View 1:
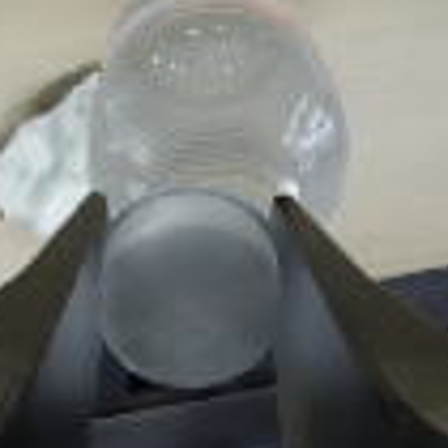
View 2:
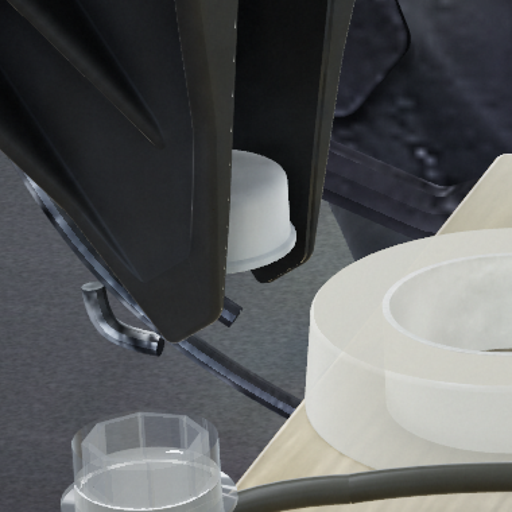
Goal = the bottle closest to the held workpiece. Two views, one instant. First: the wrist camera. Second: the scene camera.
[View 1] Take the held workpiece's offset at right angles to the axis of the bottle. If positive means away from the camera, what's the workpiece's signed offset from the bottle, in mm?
-11.4 mm
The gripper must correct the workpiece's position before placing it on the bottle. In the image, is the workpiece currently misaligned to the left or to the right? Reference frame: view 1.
To the left
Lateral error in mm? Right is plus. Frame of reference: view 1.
-6.7 mm
